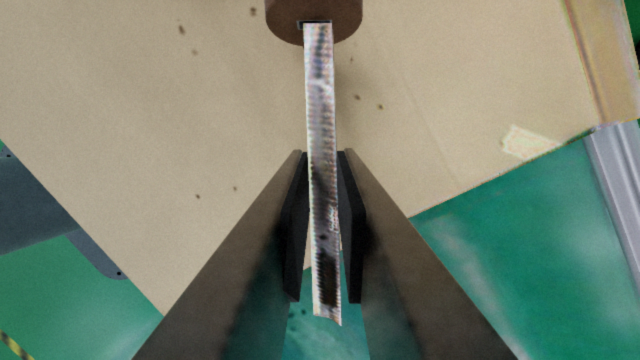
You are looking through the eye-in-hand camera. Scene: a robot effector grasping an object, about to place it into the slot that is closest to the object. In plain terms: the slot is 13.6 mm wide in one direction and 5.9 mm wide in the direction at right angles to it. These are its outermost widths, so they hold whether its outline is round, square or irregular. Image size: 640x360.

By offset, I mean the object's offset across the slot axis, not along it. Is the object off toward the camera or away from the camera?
toward the camera
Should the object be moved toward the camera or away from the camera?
away from the camera
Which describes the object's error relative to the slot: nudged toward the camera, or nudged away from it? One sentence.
It's nudged toward the camera.
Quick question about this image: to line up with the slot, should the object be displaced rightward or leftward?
It should be displaced leftward.
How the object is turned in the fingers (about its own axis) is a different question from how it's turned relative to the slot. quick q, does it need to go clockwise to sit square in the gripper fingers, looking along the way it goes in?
yes
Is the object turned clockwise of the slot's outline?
No.
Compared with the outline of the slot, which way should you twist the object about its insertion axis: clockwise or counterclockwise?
Twist it clockwise.
